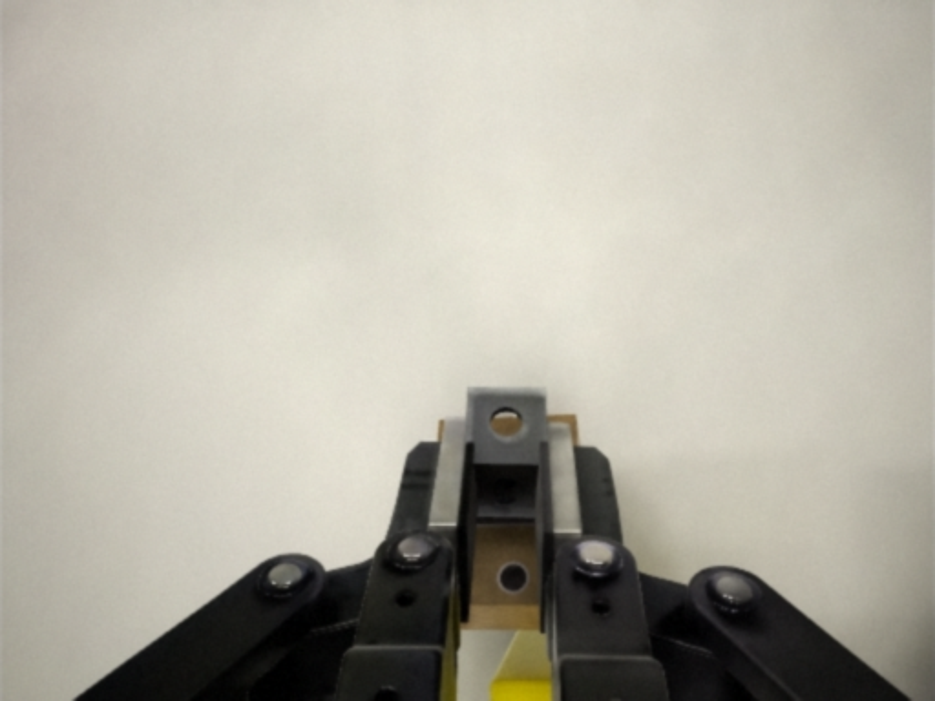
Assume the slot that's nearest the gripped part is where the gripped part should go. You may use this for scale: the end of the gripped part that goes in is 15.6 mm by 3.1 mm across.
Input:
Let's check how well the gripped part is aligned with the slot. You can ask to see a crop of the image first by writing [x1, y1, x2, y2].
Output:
[430, 390, 620, 580]
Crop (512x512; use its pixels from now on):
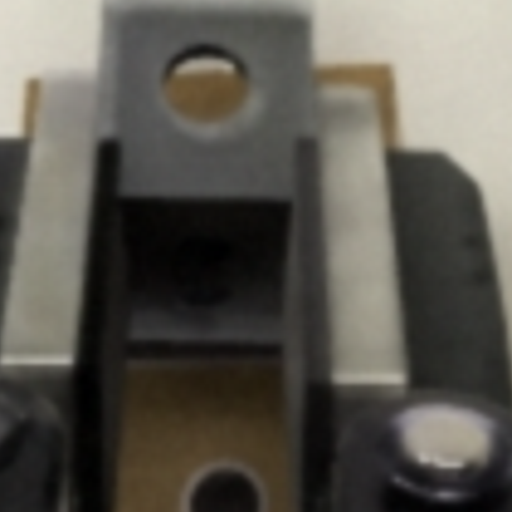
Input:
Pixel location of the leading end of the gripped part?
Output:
[204, 323]
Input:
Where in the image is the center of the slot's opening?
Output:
[228, 325]
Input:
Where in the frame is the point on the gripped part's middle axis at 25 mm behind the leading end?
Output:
[205, 188]
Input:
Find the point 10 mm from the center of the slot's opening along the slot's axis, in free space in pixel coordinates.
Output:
[210, 277]
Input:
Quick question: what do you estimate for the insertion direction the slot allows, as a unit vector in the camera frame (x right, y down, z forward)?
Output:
[0.19, 0.54, 0.82]
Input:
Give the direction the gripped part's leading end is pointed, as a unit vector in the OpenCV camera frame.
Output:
[0.04, 0.55, 0.83]
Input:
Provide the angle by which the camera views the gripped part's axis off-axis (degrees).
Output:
22 degrees
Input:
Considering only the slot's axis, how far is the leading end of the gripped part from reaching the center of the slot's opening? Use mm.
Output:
2.5 mm
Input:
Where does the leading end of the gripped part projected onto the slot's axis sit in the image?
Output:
[224, 313]
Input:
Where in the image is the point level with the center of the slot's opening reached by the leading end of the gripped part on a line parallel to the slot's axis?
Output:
[209, 334]
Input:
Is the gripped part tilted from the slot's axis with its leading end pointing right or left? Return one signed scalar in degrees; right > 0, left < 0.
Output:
-8
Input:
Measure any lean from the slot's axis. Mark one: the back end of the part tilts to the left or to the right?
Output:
right
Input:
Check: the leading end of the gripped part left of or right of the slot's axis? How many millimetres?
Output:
left, 1.7 mm
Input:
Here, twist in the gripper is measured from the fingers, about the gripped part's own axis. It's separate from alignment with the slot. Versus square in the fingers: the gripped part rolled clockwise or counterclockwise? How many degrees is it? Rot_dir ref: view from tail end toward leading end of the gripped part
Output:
0 degrees
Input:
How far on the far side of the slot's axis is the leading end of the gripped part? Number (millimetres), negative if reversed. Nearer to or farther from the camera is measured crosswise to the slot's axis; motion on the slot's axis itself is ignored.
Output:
-0.1
